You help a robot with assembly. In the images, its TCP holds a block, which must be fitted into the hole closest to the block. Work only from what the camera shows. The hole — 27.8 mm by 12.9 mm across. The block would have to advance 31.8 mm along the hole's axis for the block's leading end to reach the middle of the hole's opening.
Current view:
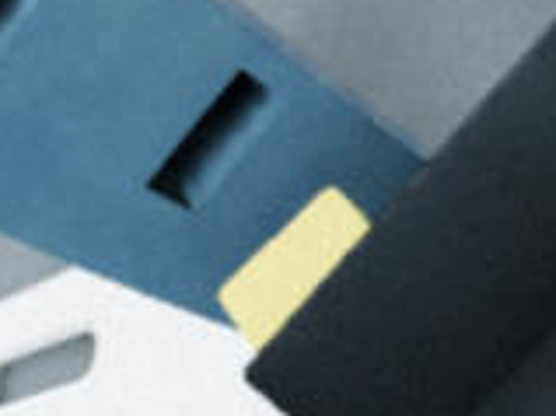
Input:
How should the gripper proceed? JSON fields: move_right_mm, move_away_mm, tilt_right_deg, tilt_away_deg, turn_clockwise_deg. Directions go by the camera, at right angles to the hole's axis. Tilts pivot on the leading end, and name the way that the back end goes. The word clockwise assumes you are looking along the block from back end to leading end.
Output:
{"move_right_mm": 0.4, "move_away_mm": 0.3, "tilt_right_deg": -1, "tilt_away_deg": -7, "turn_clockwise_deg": -10}
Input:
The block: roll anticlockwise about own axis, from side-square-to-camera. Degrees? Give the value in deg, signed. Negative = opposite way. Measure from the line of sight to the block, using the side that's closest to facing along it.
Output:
9
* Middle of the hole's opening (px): [216, 143]
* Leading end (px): [287, 249]
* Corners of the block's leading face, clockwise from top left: [214, 291], [331, 182], [358, 209], [247, 311]
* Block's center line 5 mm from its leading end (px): [304, 270]
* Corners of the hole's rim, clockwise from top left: [240, 68], [287, 100], [194, 212], [144, 186]
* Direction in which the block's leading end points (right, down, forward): [-0.60, -0.58, 0.55]
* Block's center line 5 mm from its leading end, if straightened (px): [302, 269]
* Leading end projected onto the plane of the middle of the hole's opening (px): [213, 143]
